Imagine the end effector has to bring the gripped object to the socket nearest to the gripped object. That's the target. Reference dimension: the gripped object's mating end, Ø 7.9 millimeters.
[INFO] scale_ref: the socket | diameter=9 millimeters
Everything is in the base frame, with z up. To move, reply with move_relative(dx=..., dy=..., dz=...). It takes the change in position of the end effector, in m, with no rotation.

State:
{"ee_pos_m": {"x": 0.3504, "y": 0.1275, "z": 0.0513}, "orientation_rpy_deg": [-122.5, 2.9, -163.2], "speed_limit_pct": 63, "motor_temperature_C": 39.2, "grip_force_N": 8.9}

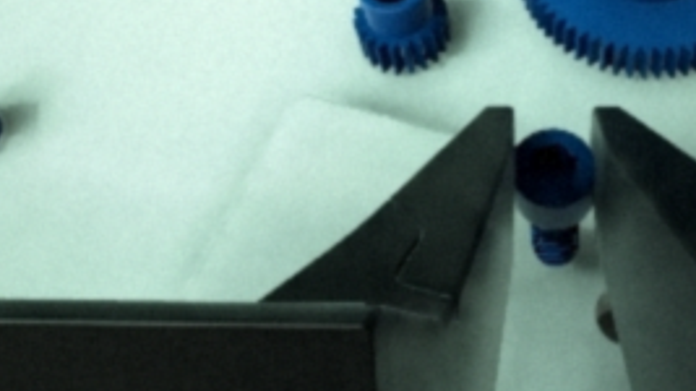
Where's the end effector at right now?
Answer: {"x": 0.3504, "y": 0.1275, "z": 0.0513}
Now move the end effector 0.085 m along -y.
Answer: move_relative(dx=0.0000, dy=-0.0850, dz=0.0000)
